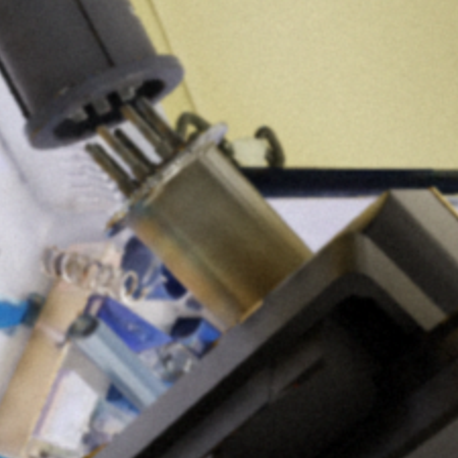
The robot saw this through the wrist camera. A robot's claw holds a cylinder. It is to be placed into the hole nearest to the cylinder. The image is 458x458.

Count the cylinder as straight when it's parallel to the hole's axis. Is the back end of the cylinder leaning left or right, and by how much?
Right, 16°
